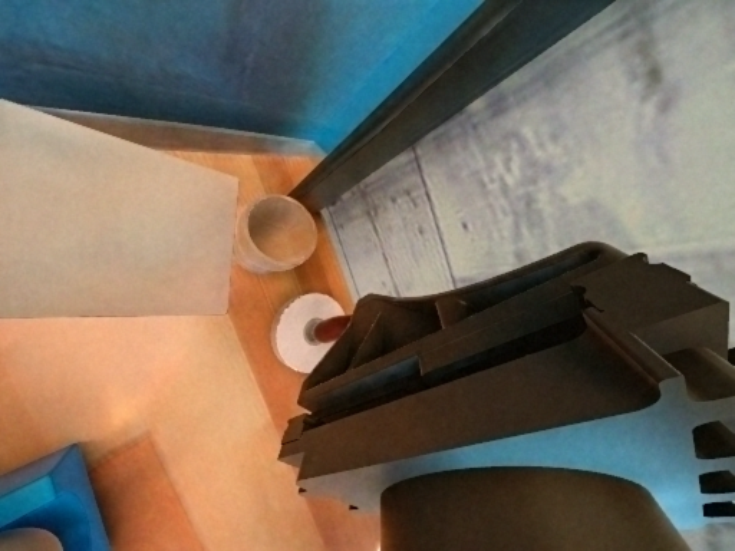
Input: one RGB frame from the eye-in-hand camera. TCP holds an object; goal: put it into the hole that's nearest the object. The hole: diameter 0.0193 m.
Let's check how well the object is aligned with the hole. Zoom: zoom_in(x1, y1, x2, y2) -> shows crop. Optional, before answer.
zoom_in(250, 260, 400, 410)
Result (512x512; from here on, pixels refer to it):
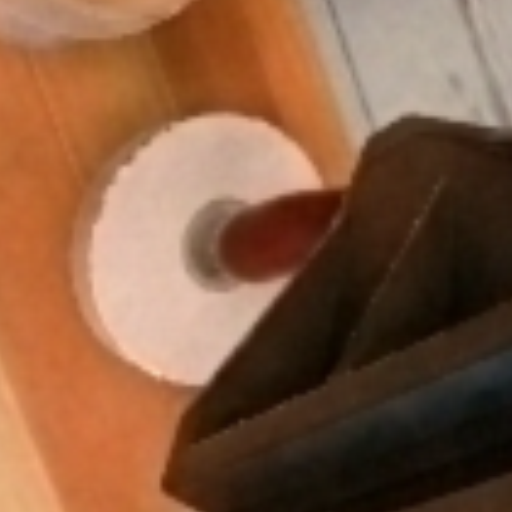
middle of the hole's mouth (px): [225, 244]
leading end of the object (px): [239, 249]
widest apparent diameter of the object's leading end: 69 px
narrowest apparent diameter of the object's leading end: 56 px
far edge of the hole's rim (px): [258, 248]
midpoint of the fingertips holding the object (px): [419, 152]
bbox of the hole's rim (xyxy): [189, 206, 259, 283]
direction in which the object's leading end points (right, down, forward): [-0.73, 0.34, 0.60]
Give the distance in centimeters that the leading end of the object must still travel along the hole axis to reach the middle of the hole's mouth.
Unclear at this size: roughly 0.60 to 2.70 cm. A closer look would settle it.
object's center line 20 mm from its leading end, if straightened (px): [282, 255]
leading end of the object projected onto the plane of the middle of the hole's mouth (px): [217, 246]
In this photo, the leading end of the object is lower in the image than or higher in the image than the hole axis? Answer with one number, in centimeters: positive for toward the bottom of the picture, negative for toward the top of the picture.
0.08
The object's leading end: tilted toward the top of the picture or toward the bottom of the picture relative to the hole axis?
down
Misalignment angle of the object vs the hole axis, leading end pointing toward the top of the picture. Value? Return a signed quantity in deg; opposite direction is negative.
-15
